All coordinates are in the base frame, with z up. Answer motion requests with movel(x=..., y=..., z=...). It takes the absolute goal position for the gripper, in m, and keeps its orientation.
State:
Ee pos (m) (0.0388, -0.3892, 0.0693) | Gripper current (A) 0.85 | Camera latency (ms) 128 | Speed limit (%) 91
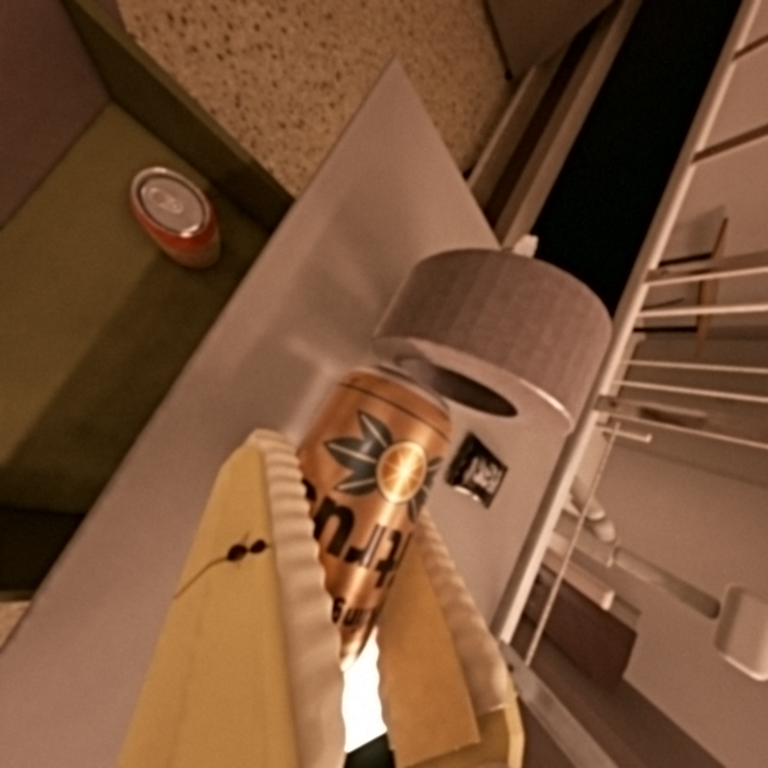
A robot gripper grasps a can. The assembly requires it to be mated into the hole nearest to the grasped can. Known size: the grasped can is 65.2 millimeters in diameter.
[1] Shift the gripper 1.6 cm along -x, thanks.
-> movel(x=0.0228, y=-0.3892, z=0.0693)
